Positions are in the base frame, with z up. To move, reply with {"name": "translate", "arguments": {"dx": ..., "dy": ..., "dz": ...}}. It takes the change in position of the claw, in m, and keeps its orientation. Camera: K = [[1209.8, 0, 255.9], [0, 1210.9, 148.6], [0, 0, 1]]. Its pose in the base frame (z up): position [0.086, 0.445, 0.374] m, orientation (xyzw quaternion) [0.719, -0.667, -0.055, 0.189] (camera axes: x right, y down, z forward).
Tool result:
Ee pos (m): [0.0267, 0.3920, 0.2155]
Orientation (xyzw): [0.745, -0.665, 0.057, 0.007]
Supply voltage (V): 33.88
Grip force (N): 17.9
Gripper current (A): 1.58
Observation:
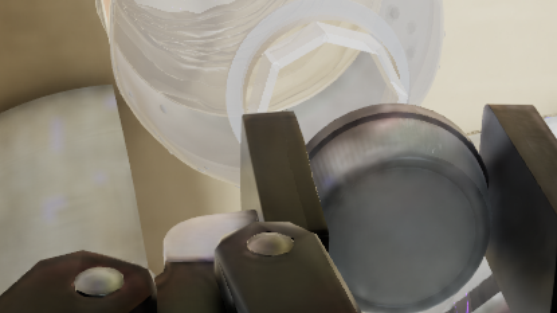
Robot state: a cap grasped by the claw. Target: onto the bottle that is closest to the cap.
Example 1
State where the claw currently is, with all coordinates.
[0.0267, 0.3920, 0.2155]
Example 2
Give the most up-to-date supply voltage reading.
33.88 V
